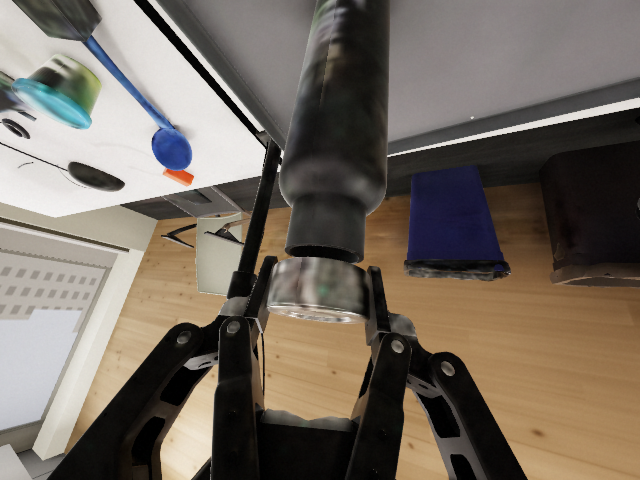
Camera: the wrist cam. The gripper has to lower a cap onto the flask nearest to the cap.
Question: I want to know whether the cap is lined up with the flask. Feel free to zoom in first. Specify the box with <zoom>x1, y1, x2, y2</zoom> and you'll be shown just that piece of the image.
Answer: <zoom>220, 190, 380, 350</zoom>
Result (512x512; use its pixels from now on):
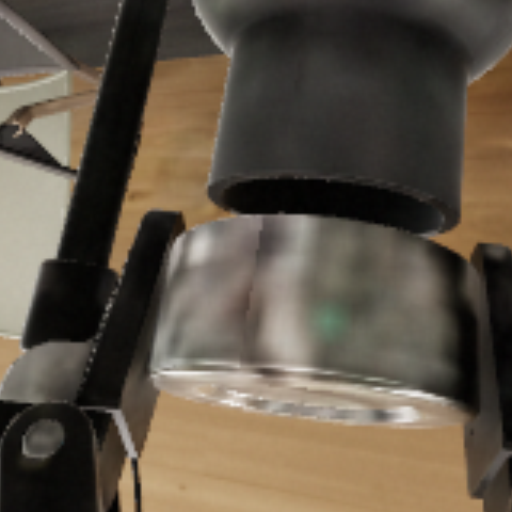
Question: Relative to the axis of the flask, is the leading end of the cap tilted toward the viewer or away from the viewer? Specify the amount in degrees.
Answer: 9 deg away
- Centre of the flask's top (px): (331, 212)
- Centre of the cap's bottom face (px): (324, 271)
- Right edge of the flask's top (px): (458, 227)
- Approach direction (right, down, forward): [0.12, -0.94, 0.32]
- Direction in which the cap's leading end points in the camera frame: [0.10, -0.89, 0.45]
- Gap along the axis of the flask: 11.4 mm
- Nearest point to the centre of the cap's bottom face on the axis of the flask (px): (324, 272)
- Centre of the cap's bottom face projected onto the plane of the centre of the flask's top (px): (331, 212)
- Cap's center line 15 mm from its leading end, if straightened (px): (314, 355)
